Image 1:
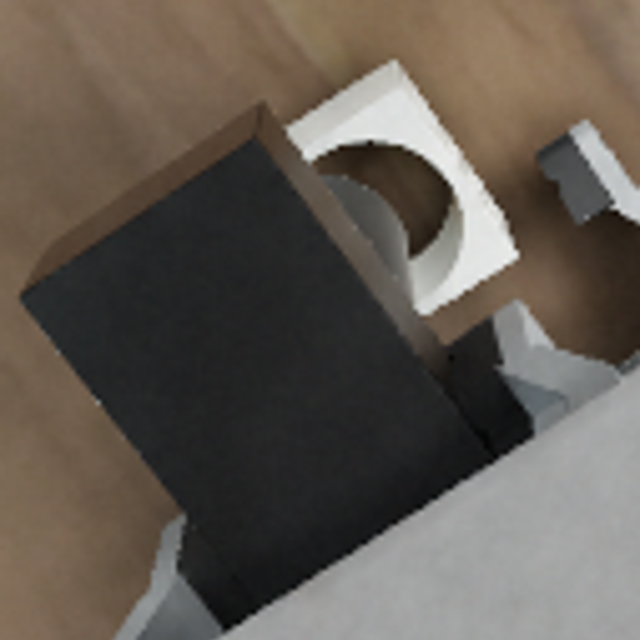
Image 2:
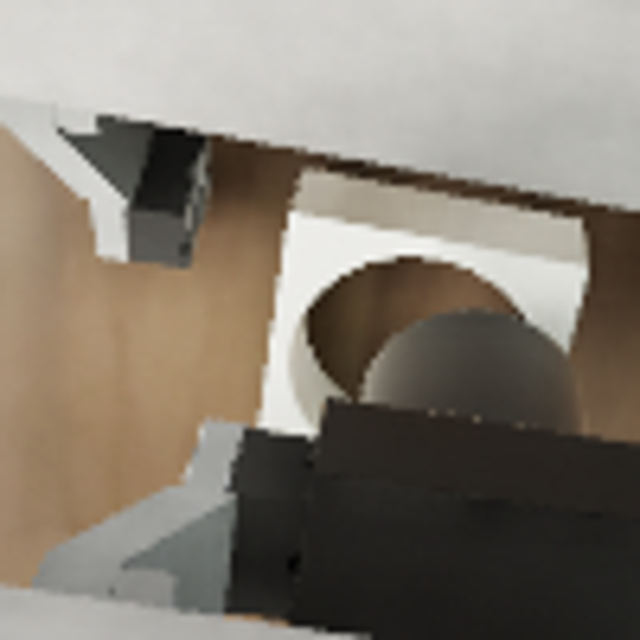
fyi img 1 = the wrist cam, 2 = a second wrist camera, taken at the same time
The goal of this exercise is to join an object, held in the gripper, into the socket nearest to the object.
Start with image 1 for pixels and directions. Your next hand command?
Shift the object 10.1 mm right and 3.1 mm to the near side. Then push it straight in.
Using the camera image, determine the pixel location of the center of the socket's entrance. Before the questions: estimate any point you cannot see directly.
[370, 229]
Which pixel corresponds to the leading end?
[324, 253]
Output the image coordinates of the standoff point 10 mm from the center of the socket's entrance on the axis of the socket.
[372, 252]
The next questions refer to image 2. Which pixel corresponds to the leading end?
[473, 405]
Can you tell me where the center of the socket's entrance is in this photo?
[414, 371]
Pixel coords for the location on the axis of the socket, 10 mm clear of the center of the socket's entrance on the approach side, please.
[411, 402]
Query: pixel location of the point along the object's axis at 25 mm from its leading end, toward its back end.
[470, 493]
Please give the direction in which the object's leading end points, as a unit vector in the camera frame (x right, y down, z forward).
[0.03, -0.50, 0.86]
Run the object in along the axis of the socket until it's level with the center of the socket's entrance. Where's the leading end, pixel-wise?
[473, 395]
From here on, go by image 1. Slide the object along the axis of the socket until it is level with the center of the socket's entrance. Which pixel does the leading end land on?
[324, 245]
